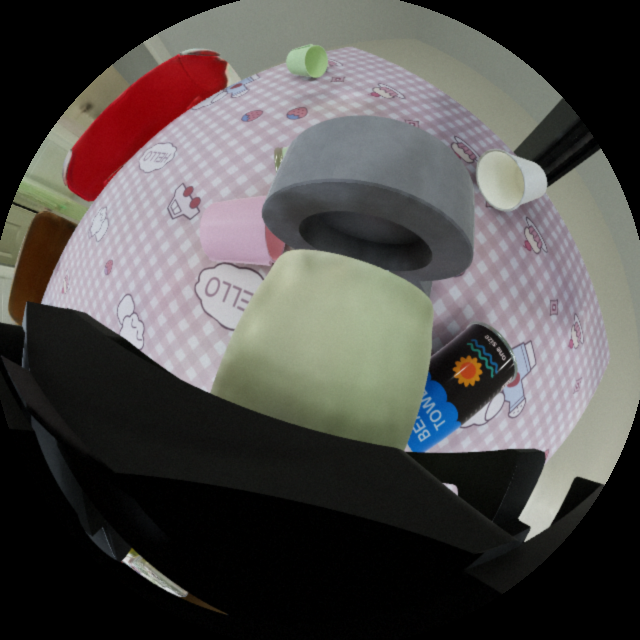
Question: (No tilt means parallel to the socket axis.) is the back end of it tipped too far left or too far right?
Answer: left

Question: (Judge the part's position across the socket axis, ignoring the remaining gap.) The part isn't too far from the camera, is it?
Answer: No, it isn't.
